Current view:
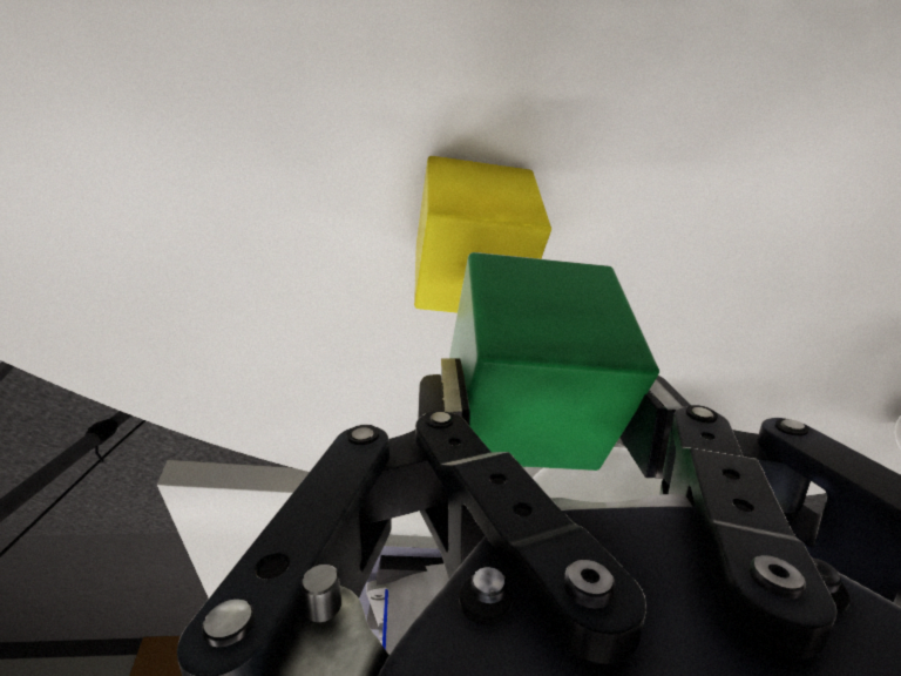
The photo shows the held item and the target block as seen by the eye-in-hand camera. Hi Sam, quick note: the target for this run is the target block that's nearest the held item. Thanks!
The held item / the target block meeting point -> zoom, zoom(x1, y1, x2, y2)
zoom(320, 140, 740, 560)
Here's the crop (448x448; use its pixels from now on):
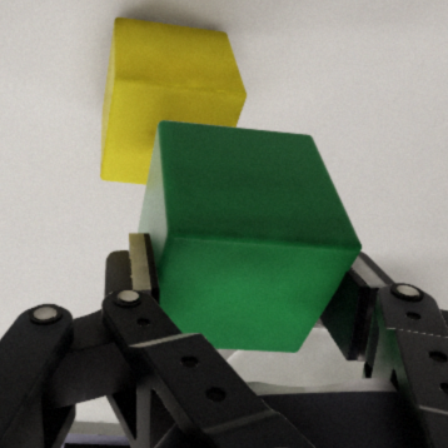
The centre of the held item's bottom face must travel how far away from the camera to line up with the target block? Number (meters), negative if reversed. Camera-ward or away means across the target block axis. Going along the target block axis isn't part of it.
0.0007
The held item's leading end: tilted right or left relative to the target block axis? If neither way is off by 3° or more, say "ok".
ok
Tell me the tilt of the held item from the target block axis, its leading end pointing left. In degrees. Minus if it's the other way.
-0.2
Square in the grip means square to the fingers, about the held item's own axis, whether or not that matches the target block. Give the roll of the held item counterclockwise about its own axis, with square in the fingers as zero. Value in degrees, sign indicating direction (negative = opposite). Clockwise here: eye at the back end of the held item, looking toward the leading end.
-6.5
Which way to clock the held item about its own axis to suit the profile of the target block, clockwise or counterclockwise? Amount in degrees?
1.4° clockwise
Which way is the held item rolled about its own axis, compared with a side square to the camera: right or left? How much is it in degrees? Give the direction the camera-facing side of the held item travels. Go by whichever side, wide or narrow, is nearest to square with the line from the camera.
22.4° right
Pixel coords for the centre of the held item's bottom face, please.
[218, 185]
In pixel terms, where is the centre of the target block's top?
[169, 141]
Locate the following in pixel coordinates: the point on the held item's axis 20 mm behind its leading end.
[226, 226]
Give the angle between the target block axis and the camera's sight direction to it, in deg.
37.4
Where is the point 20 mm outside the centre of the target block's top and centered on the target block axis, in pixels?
[173, 174]
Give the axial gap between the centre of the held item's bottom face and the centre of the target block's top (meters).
0.0301
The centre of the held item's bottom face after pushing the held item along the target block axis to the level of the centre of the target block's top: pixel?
[207, 132]
